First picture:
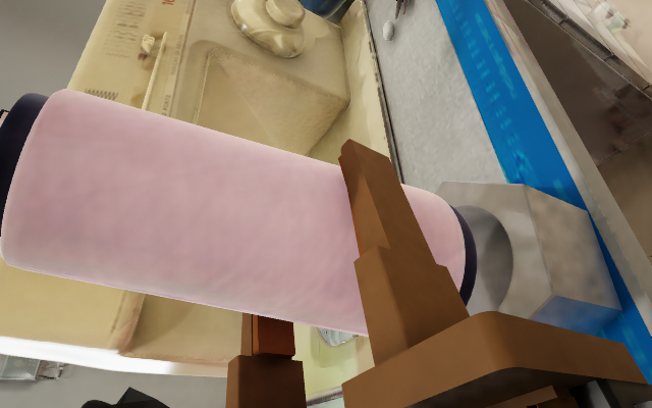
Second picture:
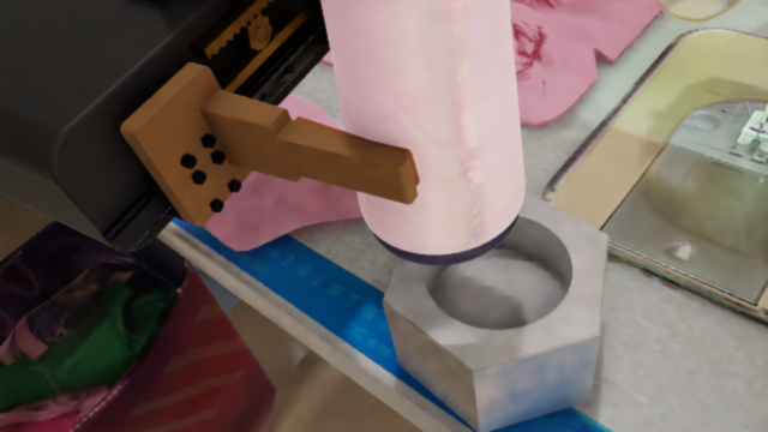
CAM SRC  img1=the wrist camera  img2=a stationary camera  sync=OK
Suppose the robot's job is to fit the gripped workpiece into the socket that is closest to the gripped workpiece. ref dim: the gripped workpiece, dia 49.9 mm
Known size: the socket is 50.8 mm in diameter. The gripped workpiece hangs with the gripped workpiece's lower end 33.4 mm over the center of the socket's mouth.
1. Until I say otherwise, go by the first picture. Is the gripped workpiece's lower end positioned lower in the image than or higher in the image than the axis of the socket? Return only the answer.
lower

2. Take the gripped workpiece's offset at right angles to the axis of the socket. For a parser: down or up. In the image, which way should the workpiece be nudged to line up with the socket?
up

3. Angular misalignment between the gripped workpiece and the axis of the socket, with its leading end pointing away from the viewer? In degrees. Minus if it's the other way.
0

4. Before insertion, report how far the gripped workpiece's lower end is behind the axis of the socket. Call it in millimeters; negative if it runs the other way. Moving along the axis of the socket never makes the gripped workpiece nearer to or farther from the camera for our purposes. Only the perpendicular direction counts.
-15

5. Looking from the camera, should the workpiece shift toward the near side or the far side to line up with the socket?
Far side
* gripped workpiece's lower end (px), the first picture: [420, 267]
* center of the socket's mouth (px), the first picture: [457, 264]
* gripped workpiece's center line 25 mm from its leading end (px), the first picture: [361, 253]
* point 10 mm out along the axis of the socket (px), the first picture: [440, 260]
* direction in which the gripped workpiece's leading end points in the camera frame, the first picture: [0.85, 0.25, 0.47]
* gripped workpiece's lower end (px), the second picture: [443, 206]
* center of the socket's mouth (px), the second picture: [496, 267]
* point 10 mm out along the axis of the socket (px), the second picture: [495, 248]
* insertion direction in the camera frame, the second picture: [0.16, 0.68, 0.72]
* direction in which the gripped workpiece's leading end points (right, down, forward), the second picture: [0.16, 0.67, 0.72]
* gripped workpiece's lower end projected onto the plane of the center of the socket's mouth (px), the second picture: [451, 272]
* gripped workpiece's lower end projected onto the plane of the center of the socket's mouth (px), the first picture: [485, 281]
